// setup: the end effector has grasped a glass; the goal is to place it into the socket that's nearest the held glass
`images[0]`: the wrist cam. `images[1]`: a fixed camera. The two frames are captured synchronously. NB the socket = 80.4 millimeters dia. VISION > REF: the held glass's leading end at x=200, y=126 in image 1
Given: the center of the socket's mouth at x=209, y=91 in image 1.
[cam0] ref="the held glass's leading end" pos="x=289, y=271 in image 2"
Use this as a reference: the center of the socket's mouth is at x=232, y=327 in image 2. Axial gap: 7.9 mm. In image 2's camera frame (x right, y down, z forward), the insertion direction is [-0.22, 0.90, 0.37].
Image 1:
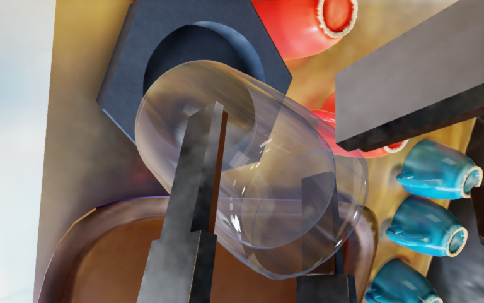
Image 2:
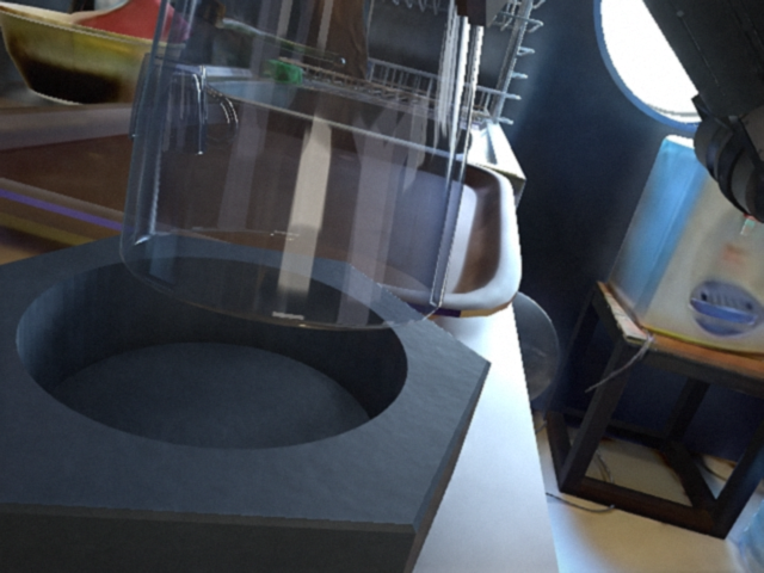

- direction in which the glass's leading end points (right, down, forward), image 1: [-0.48, -0.36, 0.80]
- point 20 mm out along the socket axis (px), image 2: x=244, y=244
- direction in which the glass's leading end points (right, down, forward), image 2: [-0.20, 0.94, 0.26]
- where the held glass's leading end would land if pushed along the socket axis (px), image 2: x=284, y=299
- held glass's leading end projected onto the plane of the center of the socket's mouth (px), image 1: x=196, y=124
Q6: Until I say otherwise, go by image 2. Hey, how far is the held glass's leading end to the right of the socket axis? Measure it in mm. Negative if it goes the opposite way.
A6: 10.9
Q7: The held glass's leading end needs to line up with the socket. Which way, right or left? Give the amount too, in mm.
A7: 10.9 mm left
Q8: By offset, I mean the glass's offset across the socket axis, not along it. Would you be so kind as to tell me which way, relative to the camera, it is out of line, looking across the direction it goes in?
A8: Away from the camera
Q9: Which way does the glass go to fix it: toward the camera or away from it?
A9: Toward the camera, 18.7 mm.
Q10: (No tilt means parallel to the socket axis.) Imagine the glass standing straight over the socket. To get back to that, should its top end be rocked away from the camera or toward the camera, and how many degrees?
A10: Toward the camera, 7 degrees.
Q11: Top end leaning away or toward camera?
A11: away
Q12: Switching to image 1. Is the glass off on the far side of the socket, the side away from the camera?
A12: No
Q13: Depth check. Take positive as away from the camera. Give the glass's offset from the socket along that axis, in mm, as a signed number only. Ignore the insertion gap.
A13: -0.8
